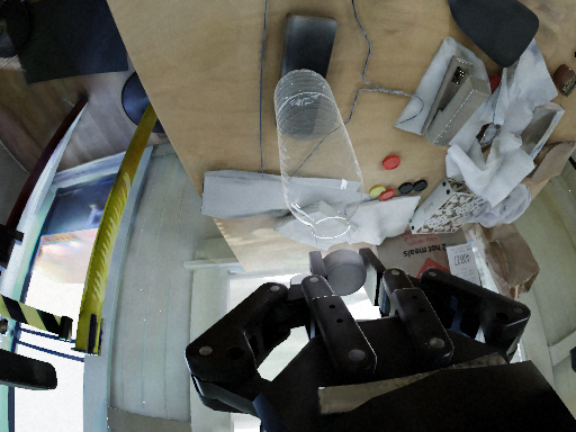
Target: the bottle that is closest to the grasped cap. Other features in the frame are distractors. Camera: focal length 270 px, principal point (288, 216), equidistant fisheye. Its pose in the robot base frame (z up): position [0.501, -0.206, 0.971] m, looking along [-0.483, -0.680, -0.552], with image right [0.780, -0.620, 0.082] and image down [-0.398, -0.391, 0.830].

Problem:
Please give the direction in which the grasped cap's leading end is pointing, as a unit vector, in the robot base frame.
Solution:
[-0.26, -0.43, -0.87]
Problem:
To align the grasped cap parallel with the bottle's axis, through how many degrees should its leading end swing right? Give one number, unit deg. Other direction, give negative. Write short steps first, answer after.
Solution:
Leading end at (341, 267)
10 mm back along its center line: (344, 278)
If it were straight, that would be at (343, 283)
The difference has a component of 1.0 px right
At about 1.69 px/mm, that's 1.0 / 1.69 = 0.6 mm
Its tail end leans asin(0.6 / 10) = 3° that way, so its leading end points left
So: +3
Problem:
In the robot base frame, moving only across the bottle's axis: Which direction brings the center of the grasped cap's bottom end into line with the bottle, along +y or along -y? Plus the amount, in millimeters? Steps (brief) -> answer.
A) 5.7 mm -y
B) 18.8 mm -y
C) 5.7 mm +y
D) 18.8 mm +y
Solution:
Move right ≈ -1.8 mm, along [0.91, -0.42, 0.00]
Move to the far side ≈ 7.1 mm, along [-0.42, -0.91, 0.00]
y: -1.8 × -0.42 + 7.1 × -0.91 = -5.7 mm
So: A
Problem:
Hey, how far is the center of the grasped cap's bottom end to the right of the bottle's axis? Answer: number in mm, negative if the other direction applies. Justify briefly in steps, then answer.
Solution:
Leading end at (341, 267), bottle at (331, 229)
Gap along the axis ≈ 31.7 mm
Pushed straight on, it lands at (332, 224)
Its miss has a component of 2.6 px right
Scale that way ≈ 1.47 px/mm
Offset = 2.6 / 1.47 = 1.8 mm
So: +1.8
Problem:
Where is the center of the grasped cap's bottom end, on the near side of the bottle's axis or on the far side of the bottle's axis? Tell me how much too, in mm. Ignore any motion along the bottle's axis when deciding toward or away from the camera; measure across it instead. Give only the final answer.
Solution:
Near side, 7.1 mm
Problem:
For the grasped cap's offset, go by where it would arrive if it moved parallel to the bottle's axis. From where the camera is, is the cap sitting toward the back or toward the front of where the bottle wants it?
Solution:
front
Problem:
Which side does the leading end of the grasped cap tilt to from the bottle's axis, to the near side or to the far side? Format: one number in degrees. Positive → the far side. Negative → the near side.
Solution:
+30
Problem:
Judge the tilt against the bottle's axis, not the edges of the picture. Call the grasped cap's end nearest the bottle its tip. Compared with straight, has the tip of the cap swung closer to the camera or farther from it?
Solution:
farther
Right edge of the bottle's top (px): (351, 225)
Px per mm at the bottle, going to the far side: 0.7
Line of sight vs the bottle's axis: 61 deg
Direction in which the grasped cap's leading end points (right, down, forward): [-0.01, -0.45, 0.89]
